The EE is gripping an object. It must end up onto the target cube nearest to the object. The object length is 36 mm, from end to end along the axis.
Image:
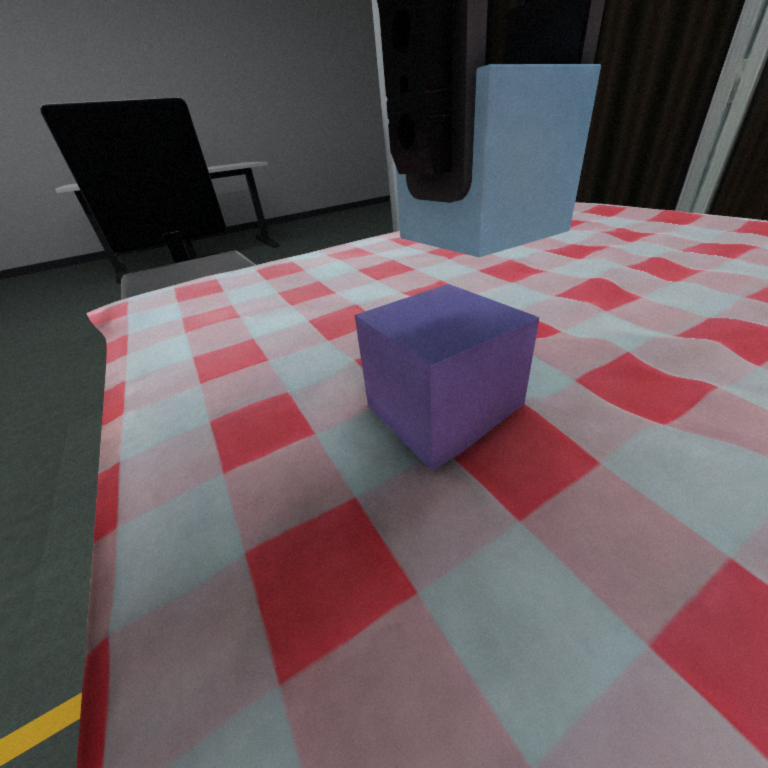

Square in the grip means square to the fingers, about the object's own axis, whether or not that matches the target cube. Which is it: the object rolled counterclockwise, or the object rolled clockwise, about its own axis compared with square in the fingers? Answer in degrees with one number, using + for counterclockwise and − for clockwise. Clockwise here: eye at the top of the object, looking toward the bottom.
-1

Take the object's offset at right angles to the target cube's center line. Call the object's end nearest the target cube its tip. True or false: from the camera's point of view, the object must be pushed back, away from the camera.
True

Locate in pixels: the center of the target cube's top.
[441, 315]

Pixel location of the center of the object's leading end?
[480, 235]

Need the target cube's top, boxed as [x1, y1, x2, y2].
[352, 282, 541, 365]

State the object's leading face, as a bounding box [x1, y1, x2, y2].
[399, 219, 570, 258]

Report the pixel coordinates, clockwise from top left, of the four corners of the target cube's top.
[352, 314], [449, 282], [541, 316], [429, 365]

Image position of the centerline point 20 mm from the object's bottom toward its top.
[484, 156]

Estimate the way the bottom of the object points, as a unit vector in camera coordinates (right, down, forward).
[0.09, 0.83, 0.56]

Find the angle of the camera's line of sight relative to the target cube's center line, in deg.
65

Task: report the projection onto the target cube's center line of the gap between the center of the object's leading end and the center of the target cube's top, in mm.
31.8

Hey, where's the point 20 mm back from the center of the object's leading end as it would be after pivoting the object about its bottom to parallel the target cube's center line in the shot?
[484, 156]

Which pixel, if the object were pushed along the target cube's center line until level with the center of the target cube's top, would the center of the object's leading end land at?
[474, 330]
